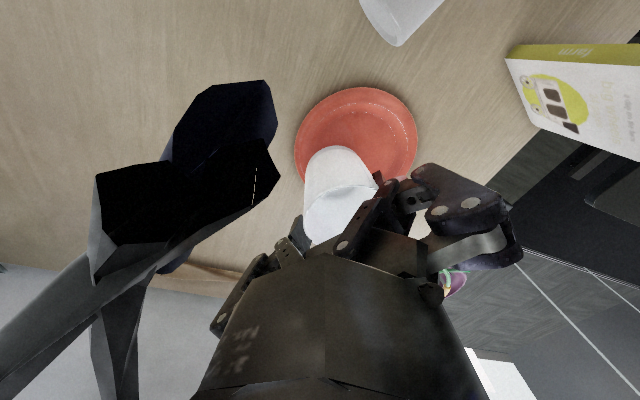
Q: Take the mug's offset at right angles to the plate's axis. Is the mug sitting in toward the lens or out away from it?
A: out
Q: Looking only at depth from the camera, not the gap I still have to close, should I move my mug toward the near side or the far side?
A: Toward the near side.
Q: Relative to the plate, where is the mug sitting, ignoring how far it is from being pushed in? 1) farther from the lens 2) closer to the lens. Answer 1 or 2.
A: 1
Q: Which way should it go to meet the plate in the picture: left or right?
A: Right
